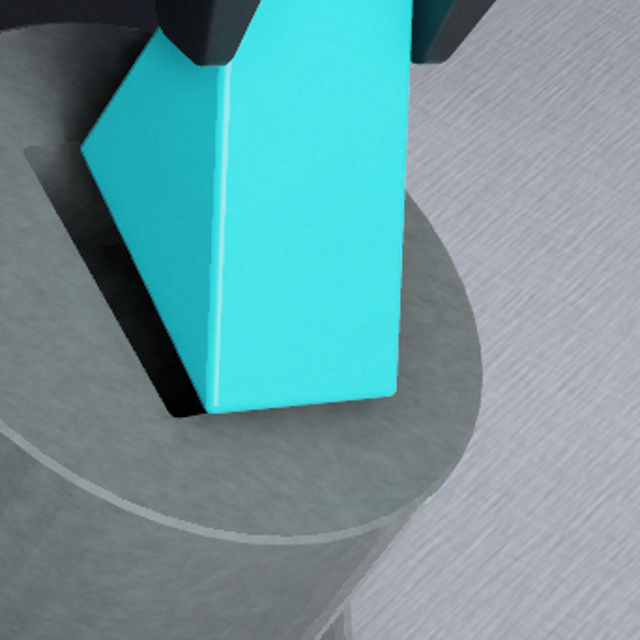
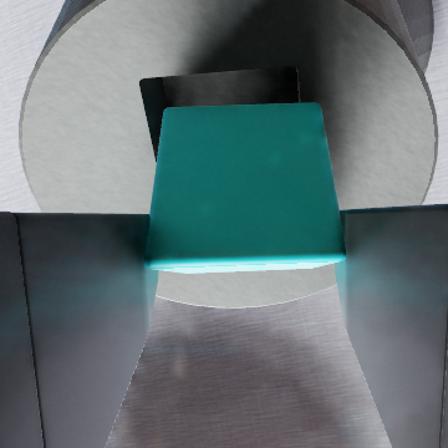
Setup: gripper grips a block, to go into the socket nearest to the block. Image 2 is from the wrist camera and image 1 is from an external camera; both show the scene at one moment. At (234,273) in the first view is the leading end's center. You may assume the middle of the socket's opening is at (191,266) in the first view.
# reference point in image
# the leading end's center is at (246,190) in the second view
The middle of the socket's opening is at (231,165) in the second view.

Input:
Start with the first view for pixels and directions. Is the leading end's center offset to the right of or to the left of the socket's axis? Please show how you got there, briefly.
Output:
Leading end at (234,273), socket at (191,266)
Gap along the axis ≈ 3.2 mm
Pushed straight in, it lands at (223,289)
Its miss has a component of 39.0 px right
Scale that way ≈ 8.15 px/mm
Offset = 39.0 / 8.15 = 4.8 mm
=> right
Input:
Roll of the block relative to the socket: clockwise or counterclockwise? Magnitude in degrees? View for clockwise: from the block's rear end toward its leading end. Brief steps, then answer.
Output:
Across its leading end, its midline runs from (170,144) to (301,408)
Matched to the socket, that would run from (161,145) to (310,407)
So it's rolled about 4° clockwise
=> 4 deg clockwise
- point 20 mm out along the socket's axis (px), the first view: (262,162)
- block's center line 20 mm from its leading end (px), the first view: (310,171)
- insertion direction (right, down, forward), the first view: [-0.51, 0.66, 0.55]
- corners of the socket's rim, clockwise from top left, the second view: (137,78), (298,65), (310,239), (174,250)
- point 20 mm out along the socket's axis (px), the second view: (228,232)
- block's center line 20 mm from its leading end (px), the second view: (247,261)
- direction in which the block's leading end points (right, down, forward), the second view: [-0.05, -0.62, 0.79]
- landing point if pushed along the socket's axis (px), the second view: (246,181)
